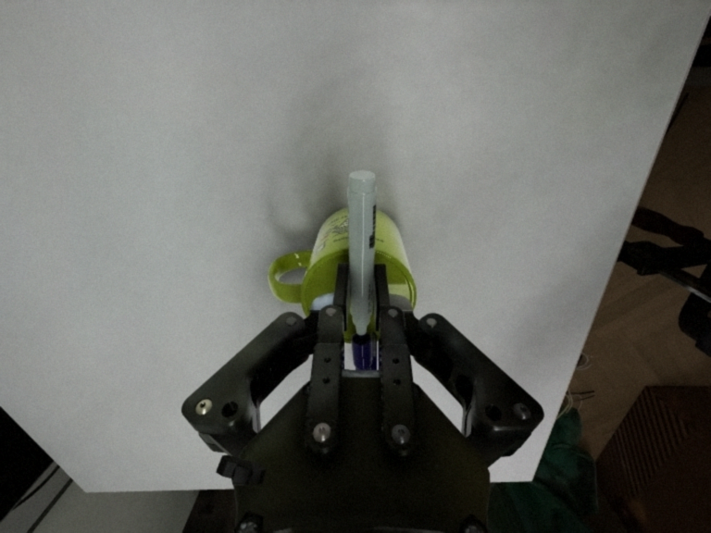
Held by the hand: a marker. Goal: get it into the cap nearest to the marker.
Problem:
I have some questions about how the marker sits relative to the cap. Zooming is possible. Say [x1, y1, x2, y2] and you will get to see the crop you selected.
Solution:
[310, 290, 410, 390]
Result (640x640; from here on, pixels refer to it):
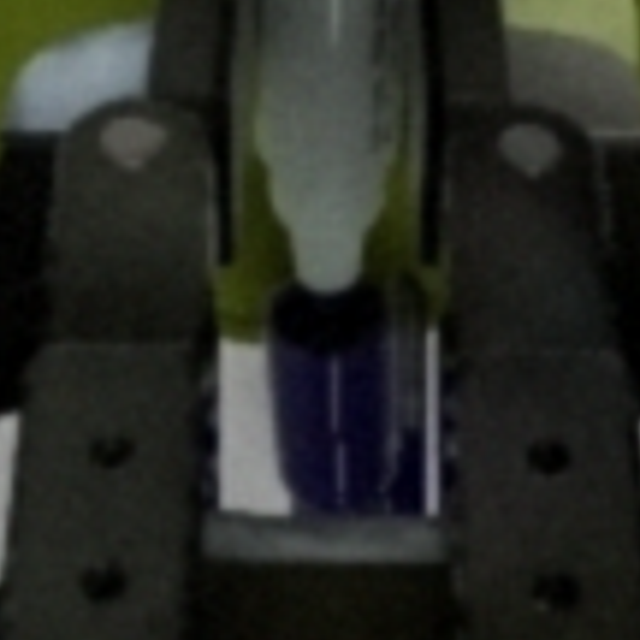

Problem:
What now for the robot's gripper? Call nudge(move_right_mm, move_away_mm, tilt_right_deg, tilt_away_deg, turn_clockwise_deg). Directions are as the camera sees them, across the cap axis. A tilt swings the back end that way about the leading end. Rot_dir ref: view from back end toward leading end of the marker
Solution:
nudge(-0.1, 1.5, -3, 10, 0)

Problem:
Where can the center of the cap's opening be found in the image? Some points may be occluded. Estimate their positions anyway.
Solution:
(326, 311)

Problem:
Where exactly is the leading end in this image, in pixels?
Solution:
(327, 309)

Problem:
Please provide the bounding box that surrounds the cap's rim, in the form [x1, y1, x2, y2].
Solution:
[270, 274, 382, 351]

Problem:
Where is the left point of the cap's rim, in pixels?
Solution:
(269, 315)

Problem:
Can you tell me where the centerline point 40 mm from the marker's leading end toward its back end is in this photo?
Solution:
(328, 58)

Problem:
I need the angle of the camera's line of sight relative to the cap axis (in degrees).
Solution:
49°

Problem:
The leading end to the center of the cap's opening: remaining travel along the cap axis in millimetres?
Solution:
1.7 mm

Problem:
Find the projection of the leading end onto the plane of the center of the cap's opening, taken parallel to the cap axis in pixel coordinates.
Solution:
(327, 320)
